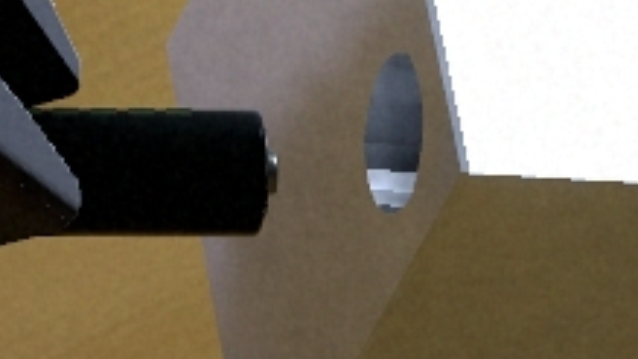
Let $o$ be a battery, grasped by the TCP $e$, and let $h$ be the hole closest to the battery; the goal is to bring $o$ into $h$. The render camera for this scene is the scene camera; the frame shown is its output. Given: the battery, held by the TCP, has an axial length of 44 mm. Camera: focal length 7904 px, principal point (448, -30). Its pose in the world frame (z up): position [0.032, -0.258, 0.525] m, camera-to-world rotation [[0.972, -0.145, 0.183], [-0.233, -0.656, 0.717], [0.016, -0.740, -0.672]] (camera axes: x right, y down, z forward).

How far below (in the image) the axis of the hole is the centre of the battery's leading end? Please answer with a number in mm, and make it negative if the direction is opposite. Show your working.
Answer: Leading end at (276, 173), hole at (393, 132)
Gap along the axis ≈ 9.9 mm
Pushed straight in, it lands at (391, 179)
Its miss has a component of 47.7 px toward the bottom of the picture
Scale that way ≈ 12.43 px/mm
Offset = 47.7 / 12.43 = 3.8 mm
Answer: +3.8

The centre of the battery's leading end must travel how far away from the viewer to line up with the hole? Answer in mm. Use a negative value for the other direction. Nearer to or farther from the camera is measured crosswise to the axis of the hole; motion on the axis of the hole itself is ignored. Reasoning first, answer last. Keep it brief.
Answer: Leading end at (276, 173), hole at (393, 132)
Gap along the axis ≈ 9.9 mm
Pushed straight in, it lands at (391, 179)
Its miss has a component of 0.5 px toward the viewer
Scale that way ≈ 4.4 px/mm
Offset = 0.5 / 4.4 = 0.1 mm
Answer: +0.1

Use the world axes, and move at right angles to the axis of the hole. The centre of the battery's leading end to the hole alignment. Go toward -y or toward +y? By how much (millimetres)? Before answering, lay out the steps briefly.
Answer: Move toward the bottom of the picture ≈ -3.8 mm, along [-0.20, -0.66, -0.72]
Move away from the viewer ≈ 0.1 mm, along [-0.18, 0.75, -0.63]
y: -3.8 × -0.66 + 0.1 × 0.75 = 2.6 mm
Answer: +y, 2.6 mm

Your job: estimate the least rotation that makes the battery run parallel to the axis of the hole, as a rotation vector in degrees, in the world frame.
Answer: [2, 11, 8]

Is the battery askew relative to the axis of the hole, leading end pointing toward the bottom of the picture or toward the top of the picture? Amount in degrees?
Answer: Up, 3 deg

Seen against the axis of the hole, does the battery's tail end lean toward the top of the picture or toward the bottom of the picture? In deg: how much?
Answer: Down, 3 deg

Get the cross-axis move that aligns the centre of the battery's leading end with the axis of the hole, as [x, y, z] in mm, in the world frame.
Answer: [0.8, 2.6, 2.7]

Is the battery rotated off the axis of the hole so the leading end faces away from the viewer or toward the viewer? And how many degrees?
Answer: Toward, 13 deg

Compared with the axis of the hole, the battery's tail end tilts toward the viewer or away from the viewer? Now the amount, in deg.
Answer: Away, 13 deg
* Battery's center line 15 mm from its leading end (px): (89, 172)
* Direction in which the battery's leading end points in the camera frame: [0.99, 0.01, 0.14]
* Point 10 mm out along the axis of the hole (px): (277, 125)
